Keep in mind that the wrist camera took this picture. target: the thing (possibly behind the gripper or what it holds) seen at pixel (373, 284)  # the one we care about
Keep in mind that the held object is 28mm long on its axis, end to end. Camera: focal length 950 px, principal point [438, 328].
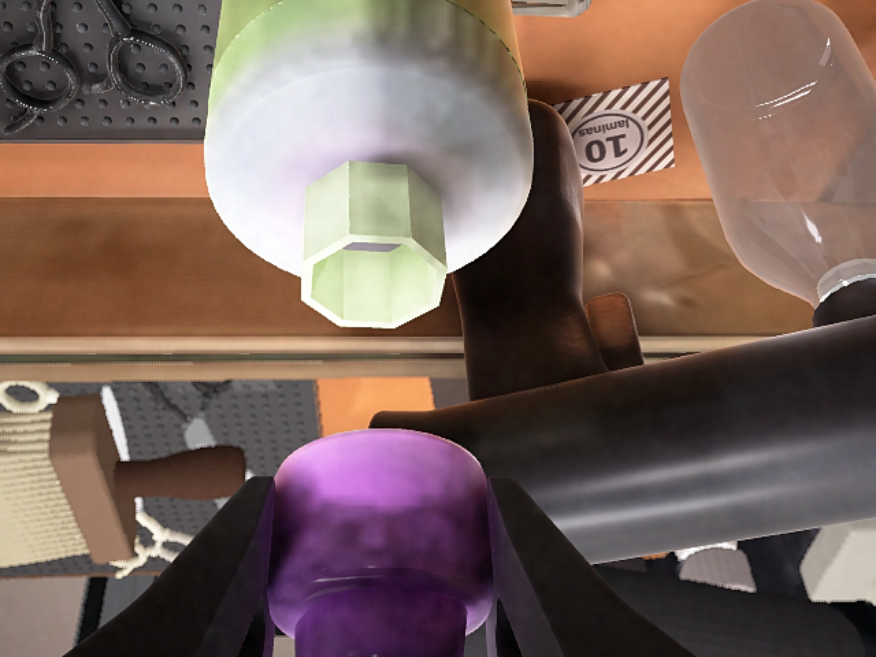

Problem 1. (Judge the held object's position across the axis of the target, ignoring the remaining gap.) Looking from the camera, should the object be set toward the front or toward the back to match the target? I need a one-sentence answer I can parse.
It should be set toward the front.
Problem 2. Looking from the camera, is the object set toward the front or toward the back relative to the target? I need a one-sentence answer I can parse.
It is set toward the back.
